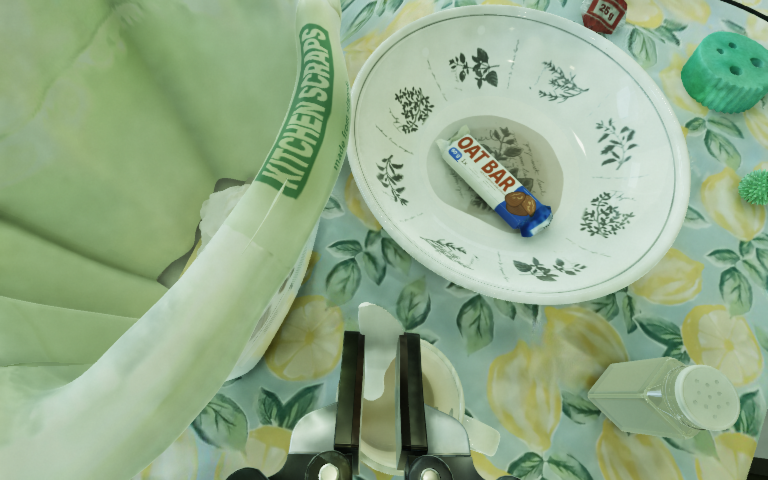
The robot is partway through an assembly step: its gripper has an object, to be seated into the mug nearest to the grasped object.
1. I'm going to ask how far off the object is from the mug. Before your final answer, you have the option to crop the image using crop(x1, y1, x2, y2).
crop(240, 160, 560, 480)
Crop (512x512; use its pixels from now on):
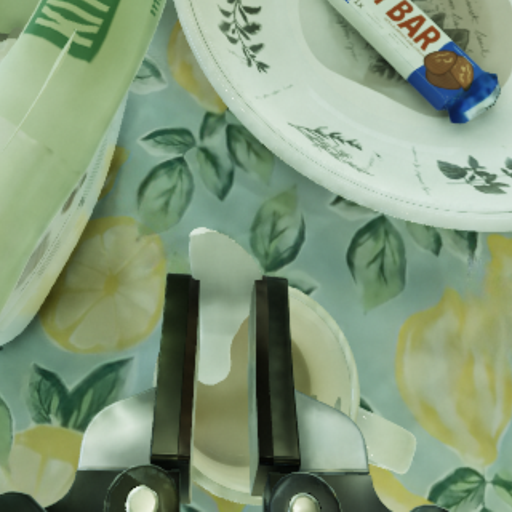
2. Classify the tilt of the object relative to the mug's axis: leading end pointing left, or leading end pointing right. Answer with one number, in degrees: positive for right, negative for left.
0
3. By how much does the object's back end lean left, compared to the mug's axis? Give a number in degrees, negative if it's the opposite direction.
0
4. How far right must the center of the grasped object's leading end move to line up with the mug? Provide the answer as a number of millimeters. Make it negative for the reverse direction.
+19.4
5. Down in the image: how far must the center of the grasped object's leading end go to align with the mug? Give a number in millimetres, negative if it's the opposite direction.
+0.8
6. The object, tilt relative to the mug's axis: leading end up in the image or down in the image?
Down
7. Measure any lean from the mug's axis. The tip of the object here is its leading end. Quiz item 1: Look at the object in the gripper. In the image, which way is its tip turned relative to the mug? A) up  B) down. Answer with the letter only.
B
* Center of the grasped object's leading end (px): [209, 381]
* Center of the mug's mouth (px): [257, 384]
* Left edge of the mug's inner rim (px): [161, 384]
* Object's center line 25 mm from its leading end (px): [211, 370]
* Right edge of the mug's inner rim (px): [352, 384]
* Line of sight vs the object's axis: 9°
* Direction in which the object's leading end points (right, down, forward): [-0.05, 0.51, 0.86]
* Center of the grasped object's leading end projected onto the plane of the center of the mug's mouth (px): [209, 382]
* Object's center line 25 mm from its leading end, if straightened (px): [211, 380]
